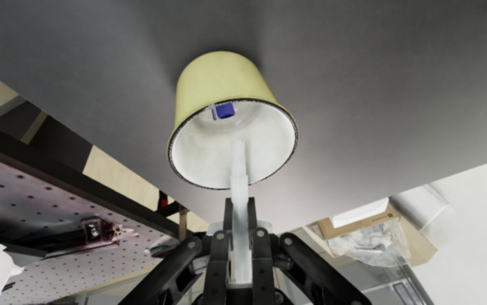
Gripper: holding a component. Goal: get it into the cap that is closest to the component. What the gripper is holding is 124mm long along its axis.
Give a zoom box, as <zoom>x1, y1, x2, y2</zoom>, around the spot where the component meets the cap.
<zoom>190, 90, 290, 190</zoom>
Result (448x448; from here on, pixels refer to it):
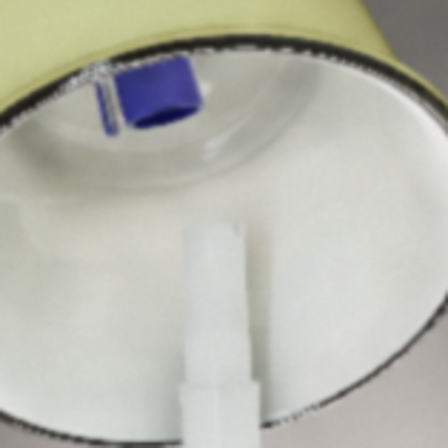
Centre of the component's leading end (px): (212, 226)
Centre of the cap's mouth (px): (165, 117)
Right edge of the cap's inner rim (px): (199, 108)
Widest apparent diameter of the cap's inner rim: 68 px
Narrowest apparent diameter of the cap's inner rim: 14 px
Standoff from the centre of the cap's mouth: 22.7 mm
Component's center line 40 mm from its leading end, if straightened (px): (265, 428)

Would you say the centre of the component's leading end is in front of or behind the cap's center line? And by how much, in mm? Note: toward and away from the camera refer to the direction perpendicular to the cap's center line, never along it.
Can't tell exactly from this view: probably between 3.0 mm in front and 8.0 mm behind. A closer look or another angle would help.

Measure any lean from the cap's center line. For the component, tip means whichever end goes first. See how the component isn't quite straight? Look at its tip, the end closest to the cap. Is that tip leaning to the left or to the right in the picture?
Right

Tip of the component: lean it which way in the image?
Left
